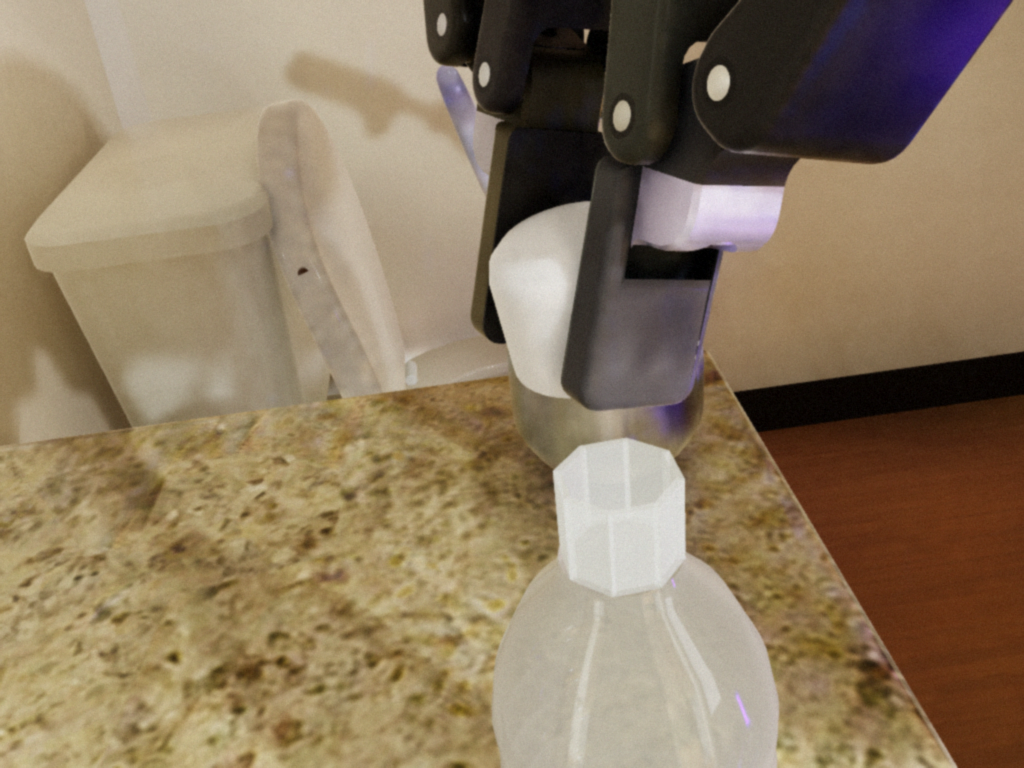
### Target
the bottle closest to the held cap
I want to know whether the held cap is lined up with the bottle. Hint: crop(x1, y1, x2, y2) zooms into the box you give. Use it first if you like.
crop(400, 130, 880, 610)
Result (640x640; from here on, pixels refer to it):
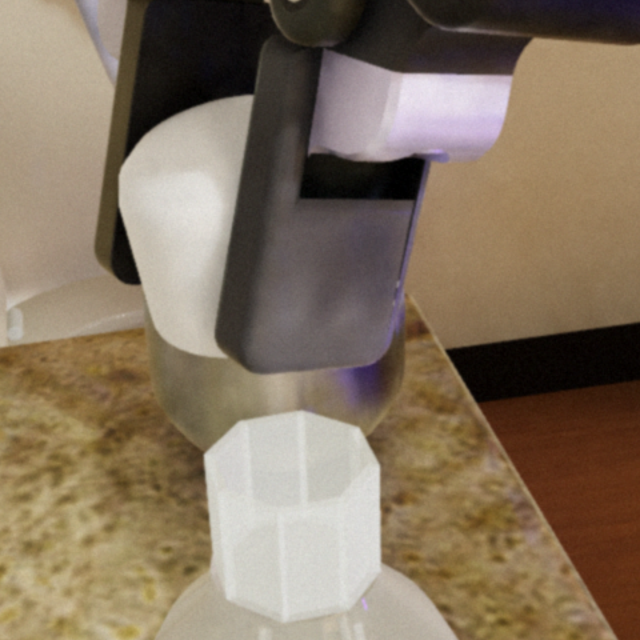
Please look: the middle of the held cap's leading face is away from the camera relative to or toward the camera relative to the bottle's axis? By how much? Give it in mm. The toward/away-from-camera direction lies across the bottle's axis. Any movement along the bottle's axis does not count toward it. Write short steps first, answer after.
Bottom at (259, 292), bottle at (289, 459)
Gap along the axis ≈ 21.5 mm
Pushed straight on, it lands at (267, 430)
Its miss has a component of 30.4 px away from the camera
Scale that way ≈ 4.28 px/mm
Offset = 30.4 / 4.28 = 7.1 mm
So: 7.1 mm away
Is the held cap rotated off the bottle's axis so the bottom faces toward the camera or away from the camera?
away
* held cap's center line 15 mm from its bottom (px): (234, 192)
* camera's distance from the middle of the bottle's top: 17.5 cm
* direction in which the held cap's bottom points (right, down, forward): [0.25, 0.81, 0.54]
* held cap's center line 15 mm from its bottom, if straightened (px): (252, 186)
